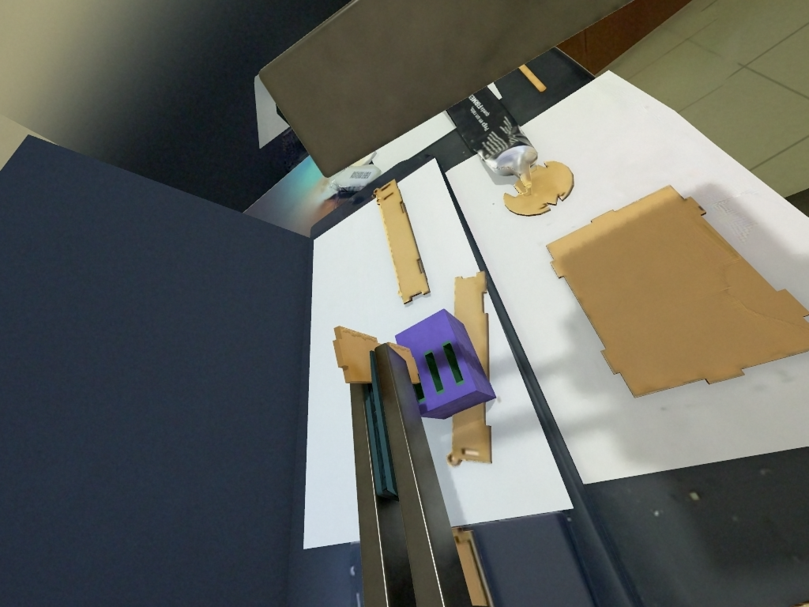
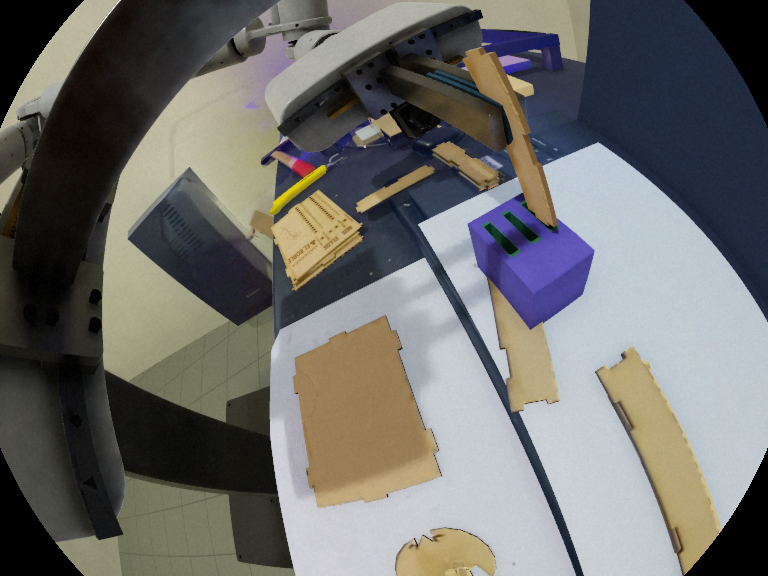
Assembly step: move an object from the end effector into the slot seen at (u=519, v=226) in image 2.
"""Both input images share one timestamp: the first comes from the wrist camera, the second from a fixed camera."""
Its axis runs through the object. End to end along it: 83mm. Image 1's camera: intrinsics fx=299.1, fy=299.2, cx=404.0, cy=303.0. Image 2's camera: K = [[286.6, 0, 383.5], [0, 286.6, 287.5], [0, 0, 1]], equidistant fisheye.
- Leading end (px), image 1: (414,366)
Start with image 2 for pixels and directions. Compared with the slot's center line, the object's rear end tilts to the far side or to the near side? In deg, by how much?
4° to the far side
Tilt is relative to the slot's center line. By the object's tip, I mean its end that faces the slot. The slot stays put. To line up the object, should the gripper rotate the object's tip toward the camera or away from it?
Rotate the tip 4° away from the camera.
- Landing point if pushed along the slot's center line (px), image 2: (543,225)
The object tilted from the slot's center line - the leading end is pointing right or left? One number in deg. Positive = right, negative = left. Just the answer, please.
13
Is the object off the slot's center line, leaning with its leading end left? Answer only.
No
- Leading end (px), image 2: (543,220)
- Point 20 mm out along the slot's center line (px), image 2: (517,194)
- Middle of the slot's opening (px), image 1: (434,371)
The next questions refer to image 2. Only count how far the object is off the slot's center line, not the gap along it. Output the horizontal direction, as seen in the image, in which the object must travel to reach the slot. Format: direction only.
left
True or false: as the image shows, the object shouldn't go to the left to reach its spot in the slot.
False
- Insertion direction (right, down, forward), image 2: [0.39, 0.55, 0.74]
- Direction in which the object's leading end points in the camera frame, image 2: [0.55, 0.60, 0.58]
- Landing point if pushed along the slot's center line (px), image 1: (416,367)
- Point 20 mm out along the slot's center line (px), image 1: (418,364)
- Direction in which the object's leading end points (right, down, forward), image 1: [0.35, 0.24, 0.90]
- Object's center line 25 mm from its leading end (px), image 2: (530,177)
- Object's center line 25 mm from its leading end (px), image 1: (399,363)
